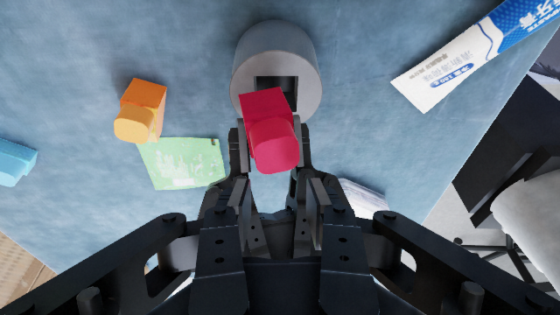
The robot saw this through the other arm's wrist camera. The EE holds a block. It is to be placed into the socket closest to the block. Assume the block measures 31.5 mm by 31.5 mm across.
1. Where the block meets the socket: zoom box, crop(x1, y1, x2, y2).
crop(190, 70, 330, 210)
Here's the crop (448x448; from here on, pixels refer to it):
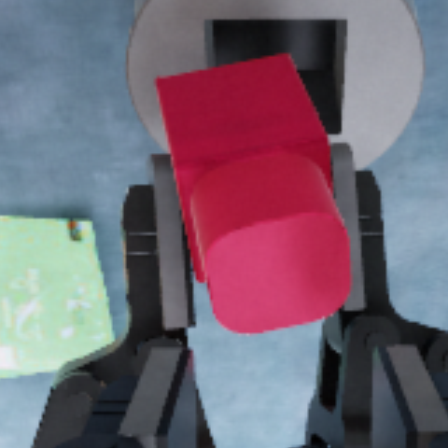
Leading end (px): (231, 123)

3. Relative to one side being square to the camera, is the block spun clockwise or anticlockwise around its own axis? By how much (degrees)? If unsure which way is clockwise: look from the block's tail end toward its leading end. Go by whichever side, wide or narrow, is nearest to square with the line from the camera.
Clockwise, 9°
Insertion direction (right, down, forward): [-0.02, -0.72, 0.69]
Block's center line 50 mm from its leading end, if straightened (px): (225, 273)

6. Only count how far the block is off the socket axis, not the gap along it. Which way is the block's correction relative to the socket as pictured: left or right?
Right

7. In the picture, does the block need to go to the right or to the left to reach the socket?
It needs to go to the right.

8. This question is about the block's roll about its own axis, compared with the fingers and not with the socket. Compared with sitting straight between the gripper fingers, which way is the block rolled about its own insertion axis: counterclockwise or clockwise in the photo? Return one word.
counterclockwise

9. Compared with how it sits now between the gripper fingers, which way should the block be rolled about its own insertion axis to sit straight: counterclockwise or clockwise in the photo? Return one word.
clockwise
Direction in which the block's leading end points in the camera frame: [-0.21, -0.63, 0.74]
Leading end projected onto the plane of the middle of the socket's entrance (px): (232, 79)

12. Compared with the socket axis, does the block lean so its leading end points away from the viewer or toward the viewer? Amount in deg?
Away, 6°

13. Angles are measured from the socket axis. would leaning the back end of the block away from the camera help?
yes
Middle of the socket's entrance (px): (275, 80)

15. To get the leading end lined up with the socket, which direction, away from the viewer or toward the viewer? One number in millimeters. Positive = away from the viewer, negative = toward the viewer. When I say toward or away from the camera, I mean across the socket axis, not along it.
0

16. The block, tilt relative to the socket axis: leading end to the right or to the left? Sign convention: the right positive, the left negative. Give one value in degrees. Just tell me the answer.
-11

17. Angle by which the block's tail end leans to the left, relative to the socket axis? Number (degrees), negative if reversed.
-11
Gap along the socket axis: 19 mm
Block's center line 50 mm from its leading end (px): (272, 252)
